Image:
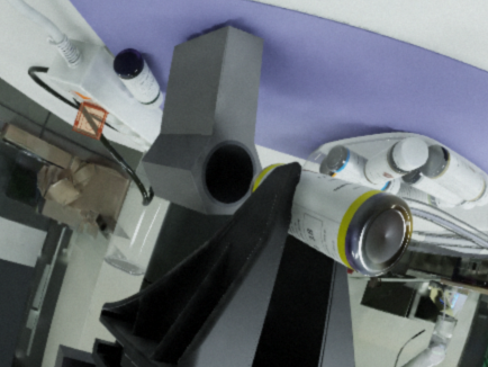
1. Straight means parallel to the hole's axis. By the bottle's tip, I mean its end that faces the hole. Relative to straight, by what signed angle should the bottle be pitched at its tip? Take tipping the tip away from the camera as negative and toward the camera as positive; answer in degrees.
+13°
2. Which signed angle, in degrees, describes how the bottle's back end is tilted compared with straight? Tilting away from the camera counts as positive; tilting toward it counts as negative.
-13°
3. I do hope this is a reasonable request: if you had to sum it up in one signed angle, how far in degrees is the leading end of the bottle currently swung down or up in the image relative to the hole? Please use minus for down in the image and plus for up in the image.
+6°
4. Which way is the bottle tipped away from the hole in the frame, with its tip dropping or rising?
rising
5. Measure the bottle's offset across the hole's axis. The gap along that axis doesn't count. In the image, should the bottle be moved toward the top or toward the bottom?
Top
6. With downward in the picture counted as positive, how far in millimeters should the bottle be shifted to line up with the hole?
-3.1 mm
